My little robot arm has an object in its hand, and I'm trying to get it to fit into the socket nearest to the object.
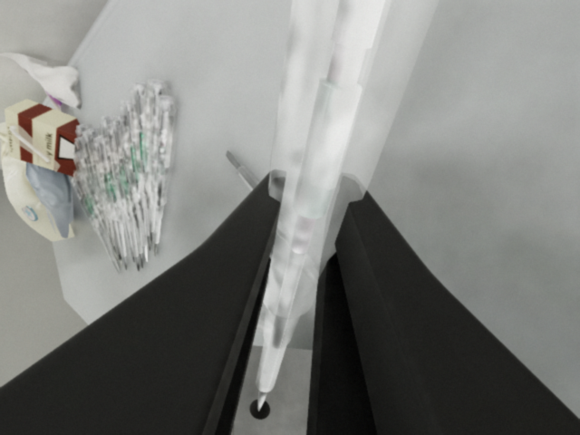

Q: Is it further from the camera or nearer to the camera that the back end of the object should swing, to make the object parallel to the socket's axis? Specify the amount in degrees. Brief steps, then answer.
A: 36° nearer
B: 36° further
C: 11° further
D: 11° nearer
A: Leading end at (259, 404)
50 mm back along its center line: (280, 322)
If it were straight, that would be at (290, 296)
The difference has a component of 25.8 px nearer to the camera
At about 2.6 px/mm, that's 25.8 / 2.6 = 9.9 mm
Its back end leans asin(9.9 / 50) = 11° that way, so its leading end points further from the camera
Answer: C

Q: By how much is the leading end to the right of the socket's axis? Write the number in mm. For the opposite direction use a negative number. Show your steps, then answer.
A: Leading end at (259, 404), socket at (259, 409)
Gap along the axis ≈ 2.3 mm
Pushed straight in, it lands at (258, 408)
Its miss has a component of 1.4 px to the left
Scale that way ≈ 2.86 px/mm
Offset = 1.4 / 2.86 = 0.5 mm
Answer: -0.5

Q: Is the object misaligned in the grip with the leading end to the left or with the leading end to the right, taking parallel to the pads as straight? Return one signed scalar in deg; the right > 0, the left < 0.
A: 0

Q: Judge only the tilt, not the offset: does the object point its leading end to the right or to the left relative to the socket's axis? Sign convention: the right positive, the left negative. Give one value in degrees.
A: +1

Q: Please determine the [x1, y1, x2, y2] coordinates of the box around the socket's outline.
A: [249, 399, 270, 419]

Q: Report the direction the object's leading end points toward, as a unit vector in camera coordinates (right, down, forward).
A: [-0.16, 0.76, 0.62]
